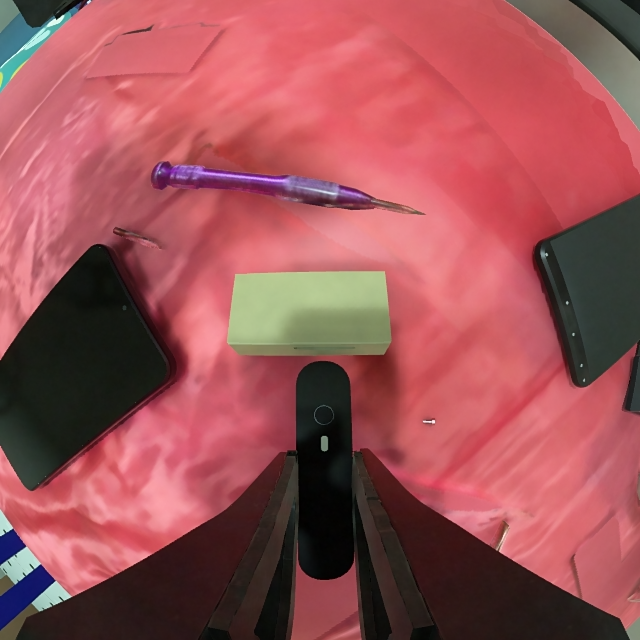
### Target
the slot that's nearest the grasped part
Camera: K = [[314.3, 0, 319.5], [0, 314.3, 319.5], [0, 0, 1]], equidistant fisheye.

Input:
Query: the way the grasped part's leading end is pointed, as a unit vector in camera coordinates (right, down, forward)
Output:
[-0.02, -0.93, 0.37]
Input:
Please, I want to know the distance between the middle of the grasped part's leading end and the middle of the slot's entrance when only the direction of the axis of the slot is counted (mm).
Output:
2 mm
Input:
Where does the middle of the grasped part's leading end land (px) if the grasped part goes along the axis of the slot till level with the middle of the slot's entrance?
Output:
(322, 354)
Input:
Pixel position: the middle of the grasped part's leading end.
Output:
(322, 361)
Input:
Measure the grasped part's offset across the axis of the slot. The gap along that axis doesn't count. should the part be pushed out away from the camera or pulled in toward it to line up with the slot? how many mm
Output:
pulled in toward the camera, 7 mm
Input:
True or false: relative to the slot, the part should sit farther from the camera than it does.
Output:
False
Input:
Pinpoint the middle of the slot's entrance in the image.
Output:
(324, 348)
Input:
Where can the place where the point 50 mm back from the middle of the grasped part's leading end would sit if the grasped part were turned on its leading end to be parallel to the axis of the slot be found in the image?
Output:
(322, 515)
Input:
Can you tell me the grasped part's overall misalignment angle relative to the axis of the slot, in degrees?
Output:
1.2 degrees
